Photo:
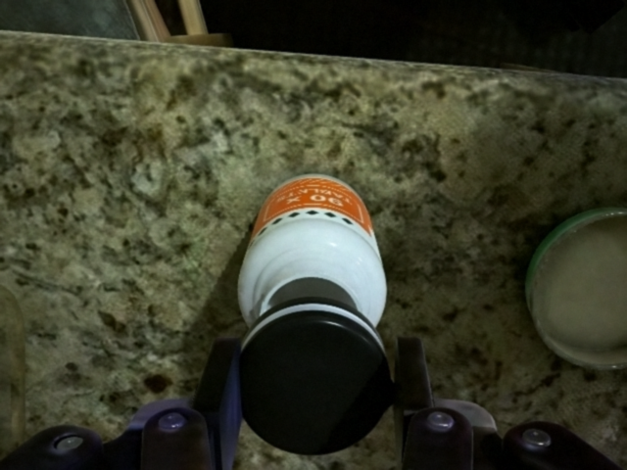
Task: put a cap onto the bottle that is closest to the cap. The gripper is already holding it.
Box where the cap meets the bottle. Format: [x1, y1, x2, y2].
[170, 180, 440, 450]
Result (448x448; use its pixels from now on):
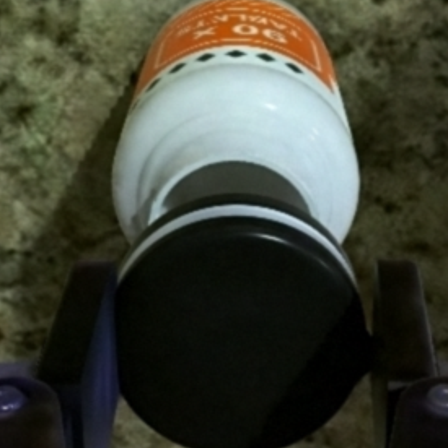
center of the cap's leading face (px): (235, 305)
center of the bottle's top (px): (234, 235)
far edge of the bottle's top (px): (232, 313)
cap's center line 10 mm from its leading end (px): (236, 335)
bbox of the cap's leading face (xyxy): [113, 192, 357, 411]
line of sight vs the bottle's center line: 24°
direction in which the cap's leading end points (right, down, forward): [-0.01, -0.28, 0.96]
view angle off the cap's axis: 27°
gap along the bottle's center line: 22.9 mm
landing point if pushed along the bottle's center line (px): (236, 246)
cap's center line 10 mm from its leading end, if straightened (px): (235, 335)
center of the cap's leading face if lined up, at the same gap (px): (232, 292)

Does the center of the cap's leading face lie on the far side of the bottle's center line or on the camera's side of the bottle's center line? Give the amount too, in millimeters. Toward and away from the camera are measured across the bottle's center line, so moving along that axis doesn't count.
far side, 2.3 mm

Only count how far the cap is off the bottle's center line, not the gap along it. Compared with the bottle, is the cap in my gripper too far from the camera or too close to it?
It's too far from the camera.
